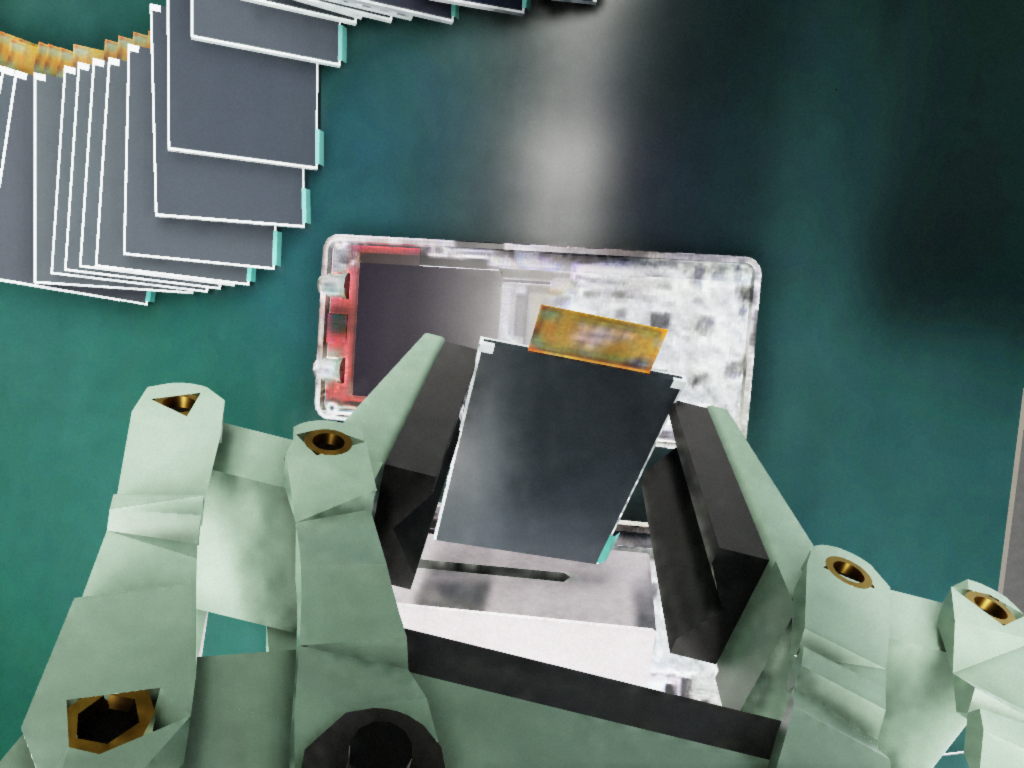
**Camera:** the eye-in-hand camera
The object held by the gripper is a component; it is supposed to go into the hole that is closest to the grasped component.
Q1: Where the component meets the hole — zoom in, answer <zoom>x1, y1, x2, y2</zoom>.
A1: <zoom>330, 220, 860, 750</zoom>
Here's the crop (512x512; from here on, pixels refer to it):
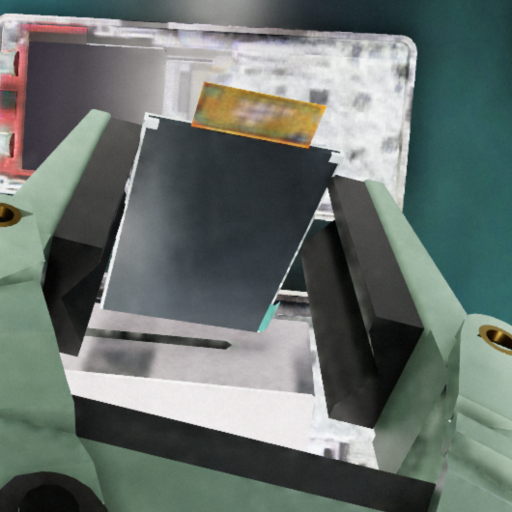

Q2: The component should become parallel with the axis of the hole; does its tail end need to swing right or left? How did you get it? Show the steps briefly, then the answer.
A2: Leading end at [184, 320]
50 mm back along its center line: [234, 174]
If it were straight, that would be at [188, 151]
The difference has a component of 44.5 px right
At about 4.54 px/mm, that's 44.5 / 4.54 = 9.8 mm
Its tail end leans asin(9.8 / 50) = 11° that way, so its leading end points left
Answer: left

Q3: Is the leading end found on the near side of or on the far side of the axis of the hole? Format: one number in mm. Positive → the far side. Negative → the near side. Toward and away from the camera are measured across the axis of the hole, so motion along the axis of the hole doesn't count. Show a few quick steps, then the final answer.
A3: Leading end at [184, 320], hole at [149, 337]
Gap along the axis ≈ 10.6 mm
Pushed straight in, it lands at [183, 349]
Its miss has a component of 11.9 px to the near side
Scale that way ≈ 2.68 px/mm
Offset = 11.9 / 2.68 = 4.4 mm
Answer: -4.4

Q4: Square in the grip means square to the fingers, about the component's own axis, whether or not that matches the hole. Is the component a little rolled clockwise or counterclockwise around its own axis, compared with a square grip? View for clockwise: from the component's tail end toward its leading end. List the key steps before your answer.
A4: Across its leading end, its midline runs from [99, 308] to [266, 331]
Square in the fingers, that would run from [101, 299] to [266, 340]
So it's rolled about 7° counterclockwise
Answer: counterclockwise

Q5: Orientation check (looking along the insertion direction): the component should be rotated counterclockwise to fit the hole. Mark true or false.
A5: False

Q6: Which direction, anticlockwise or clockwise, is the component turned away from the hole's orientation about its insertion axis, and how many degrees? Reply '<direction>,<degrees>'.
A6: anticlockwise,7

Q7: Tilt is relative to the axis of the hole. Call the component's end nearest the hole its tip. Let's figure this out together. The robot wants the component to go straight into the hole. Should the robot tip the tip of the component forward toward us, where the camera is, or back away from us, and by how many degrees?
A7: Forward toward us, 9 degrees.
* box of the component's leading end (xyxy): [99, 305, 266, 334]
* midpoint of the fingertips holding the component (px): [225, 188]
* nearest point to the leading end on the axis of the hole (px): [149, 308]
